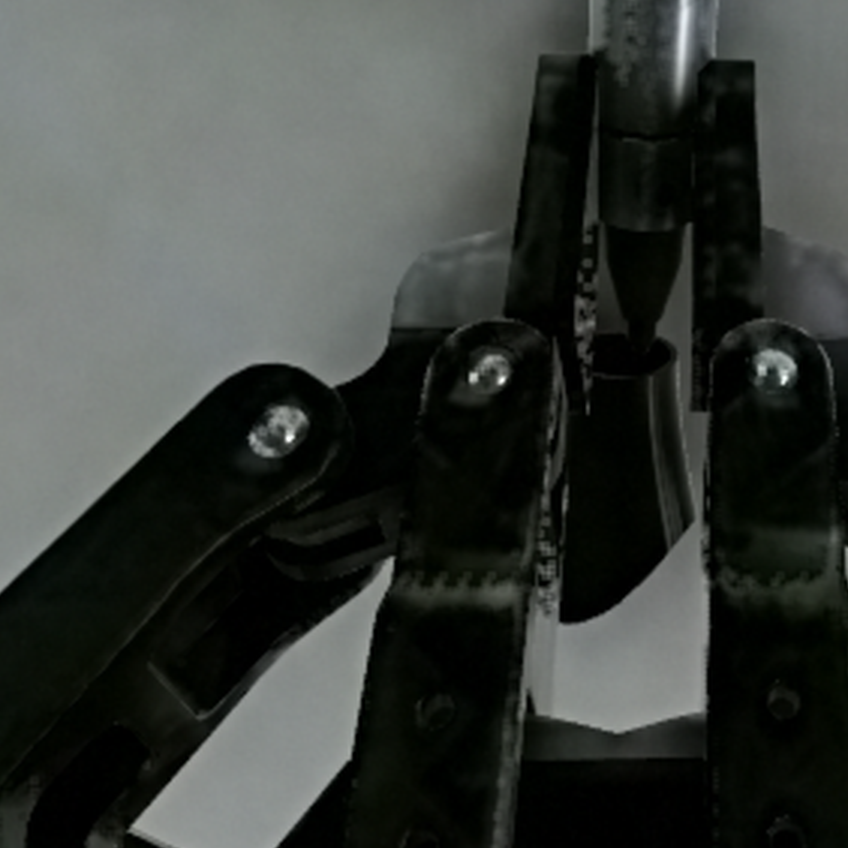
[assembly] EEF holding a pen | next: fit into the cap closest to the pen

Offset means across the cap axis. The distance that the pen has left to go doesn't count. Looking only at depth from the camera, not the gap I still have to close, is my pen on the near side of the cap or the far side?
It's on the near side.
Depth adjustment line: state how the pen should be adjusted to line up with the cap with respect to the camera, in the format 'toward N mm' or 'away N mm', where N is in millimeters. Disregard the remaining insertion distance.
away 3 mm
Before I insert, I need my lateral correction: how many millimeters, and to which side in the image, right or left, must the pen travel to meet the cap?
3 mm, left
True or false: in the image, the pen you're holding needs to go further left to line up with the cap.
True
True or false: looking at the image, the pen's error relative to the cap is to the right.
True
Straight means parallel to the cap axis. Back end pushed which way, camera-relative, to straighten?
Away from the camera.
